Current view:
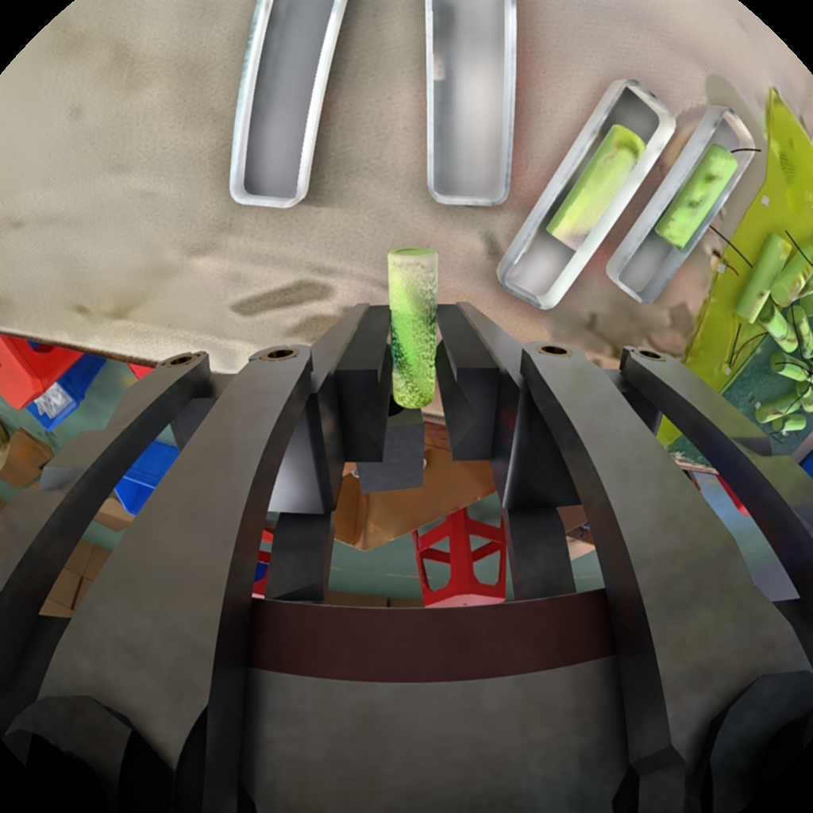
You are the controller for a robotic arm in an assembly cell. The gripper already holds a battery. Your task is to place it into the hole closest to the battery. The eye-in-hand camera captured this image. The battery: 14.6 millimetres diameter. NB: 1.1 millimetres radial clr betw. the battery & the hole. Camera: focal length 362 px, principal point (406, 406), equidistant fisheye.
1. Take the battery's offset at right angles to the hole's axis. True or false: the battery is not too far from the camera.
True

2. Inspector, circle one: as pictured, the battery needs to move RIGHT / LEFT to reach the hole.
Left

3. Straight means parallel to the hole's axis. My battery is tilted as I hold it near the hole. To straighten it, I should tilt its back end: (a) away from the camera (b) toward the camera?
b

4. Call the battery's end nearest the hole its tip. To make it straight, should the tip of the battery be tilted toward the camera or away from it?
The tip should be tilted 8° away from the camera.
